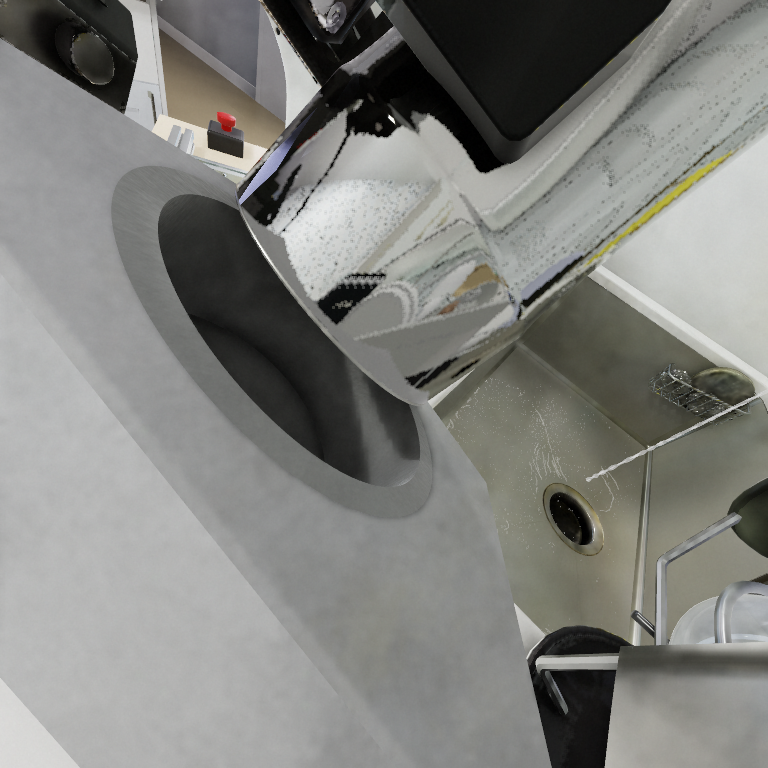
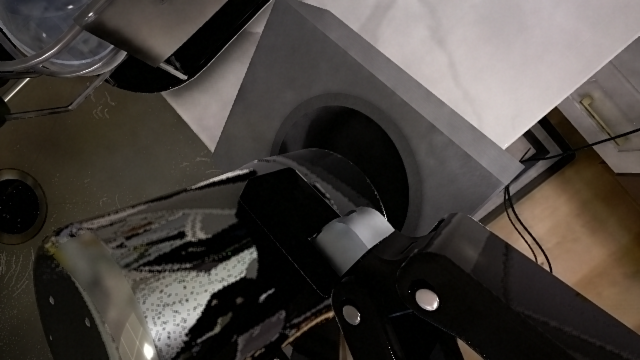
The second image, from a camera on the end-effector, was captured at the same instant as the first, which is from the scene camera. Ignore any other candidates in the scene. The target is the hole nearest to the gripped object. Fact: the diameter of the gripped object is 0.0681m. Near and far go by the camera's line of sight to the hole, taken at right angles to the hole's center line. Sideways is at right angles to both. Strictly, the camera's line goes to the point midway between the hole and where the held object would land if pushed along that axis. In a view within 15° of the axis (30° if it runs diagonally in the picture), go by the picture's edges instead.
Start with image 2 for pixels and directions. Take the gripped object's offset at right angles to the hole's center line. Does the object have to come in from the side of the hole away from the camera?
Yes
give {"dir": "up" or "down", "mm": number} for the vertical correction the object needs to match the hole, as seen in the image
{"dir": "up", "mm": 12.8}
